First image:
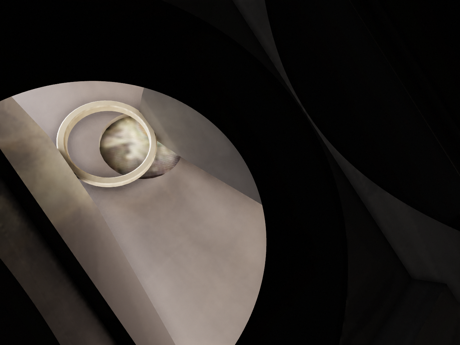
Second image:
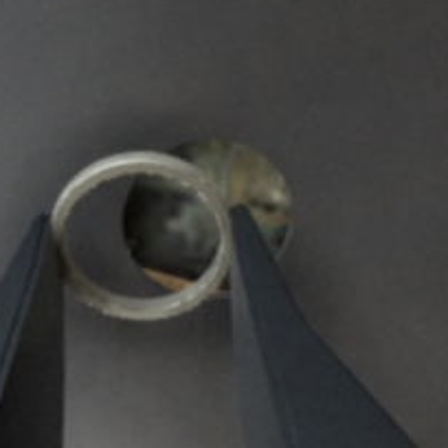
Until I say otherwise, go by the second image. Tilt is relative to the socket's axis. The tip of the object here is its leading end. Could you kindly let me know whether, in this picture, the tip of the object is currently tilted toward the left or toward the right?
The tip is tilted toward the right.
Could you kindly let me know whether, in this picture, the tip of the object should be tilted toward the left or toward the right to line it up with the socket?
The tip should be tilted toward the left.
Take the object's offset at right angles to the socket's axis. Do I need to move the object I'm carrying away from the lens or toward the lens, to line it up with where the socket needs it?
I need to move it away from the lens.
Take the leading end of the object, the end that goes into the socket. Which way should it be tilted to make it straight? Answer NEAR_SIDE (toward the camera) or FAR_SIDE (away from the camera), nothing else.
FAR_SIDE
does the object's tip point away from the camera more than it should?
no
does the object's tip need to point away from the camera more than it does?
yes
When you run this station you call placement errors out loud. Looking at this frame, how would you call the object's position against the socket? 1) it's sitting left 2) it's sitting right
1
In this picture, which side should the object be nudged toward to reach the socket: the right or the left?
It should be nudged toward the right.
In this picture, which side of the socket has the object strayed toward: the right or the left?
It has strayed toward the left.
